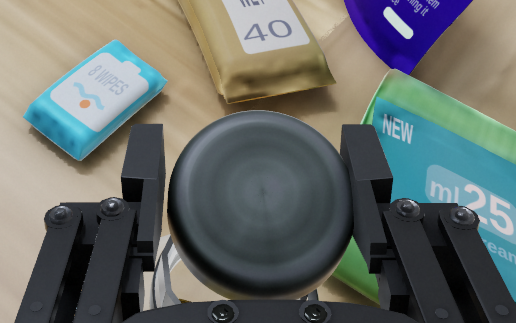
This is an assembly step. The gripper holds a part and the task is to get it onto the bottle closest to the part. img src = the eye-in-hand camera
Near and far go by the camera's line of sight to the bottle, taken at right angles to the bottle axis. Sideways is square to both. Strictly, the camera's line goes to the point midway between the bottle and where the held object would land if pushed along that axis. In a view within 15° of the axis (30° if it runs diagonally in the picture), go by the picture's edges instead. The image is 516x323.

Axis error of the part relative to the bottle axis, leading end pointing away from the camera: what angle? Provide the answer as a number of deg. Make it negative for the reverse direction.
15
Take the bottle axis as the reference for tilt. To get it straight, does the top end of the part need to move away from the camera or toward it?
Away
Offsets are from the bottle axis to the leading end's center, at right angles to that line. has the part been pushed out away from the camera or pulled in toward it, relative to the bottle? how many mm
pushed out away from the camera, 7.4 mm
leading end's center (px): [258, 210]
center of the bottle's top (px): [236, 268]
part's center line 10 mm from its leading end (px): [262, 196]
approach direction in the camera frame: [-0.14, 0.70, 0.70]
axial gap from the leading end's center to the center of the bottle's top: 14.4 mm
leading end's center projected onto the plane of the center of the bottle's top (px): [246, 241]
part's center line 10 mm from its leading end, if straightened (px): [267, 187]
